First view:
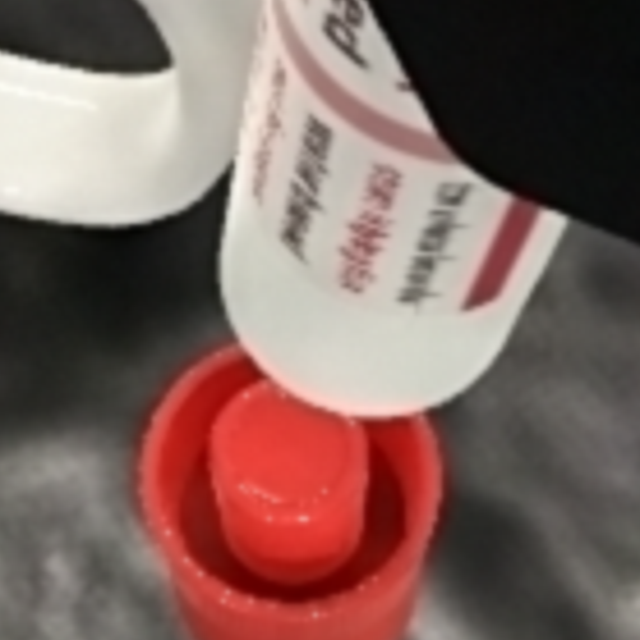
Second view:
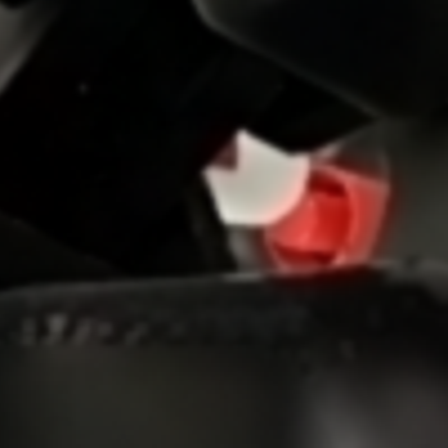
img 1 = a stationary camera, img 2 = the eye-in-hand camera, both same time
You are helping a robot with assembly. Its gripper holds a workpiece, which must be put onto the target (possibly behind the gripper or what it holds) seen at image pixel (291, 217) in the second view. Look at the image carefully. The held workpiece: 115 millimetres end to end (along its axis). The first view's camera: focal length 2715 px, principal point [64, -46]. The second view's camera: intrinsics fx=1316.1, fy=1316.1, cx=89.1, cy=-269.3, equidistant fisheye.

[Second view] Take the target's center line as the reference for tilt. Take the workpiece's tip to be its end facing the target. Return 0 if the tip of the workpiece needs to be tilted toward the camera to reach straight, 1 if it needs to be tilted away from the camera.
0
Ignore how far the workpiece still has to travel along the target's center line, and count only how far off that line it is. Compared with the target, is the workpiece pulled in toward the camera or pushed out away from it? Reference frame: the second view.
Pulled in
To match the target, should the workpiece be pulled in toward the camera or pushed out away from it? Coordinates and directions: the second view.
Pushed out
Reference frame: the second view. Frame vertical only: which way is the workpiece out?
Toward the top
